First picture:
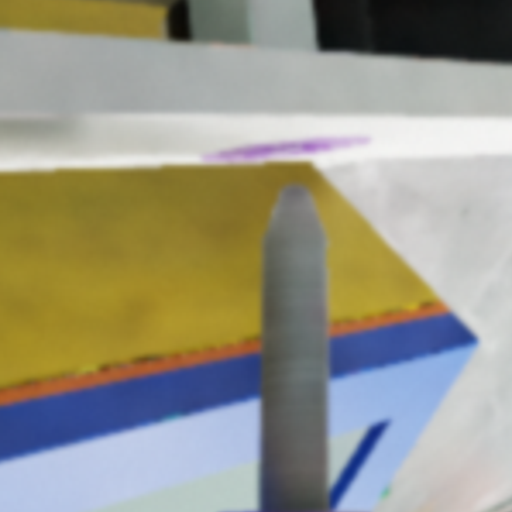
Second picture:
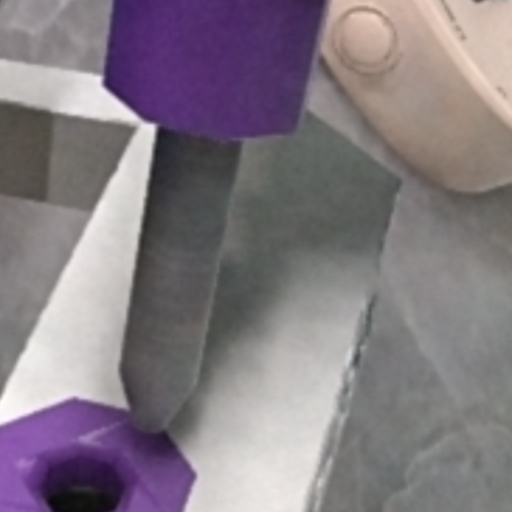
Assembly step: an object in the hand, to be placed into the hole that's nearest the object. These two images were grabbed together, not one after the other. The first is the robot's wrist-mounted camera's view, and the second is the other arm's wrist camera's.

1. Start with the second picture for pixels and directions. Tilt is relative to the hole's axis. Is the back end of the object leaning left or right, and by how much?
Right, 6°

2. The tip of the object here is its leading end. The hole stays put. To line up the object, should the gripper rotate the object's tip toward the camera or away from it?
Rotate the tip 11° away from the camera.

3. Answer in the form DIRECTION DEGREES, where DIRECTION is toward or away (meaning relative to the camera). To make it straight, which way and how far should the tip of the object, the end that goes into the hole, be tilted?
away 11

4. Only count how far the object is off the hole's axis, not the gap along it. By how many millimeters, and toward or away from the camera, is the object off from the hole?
2.4 mm away from the camera.

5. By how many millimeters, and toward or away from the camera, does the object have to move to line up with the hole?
2.4 mm toward the camera.

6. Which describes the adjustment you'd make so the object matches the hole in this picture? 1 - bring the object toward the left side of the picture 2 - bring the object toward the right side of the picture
1

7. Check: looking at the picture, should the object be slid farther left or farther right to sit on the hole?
Farther left
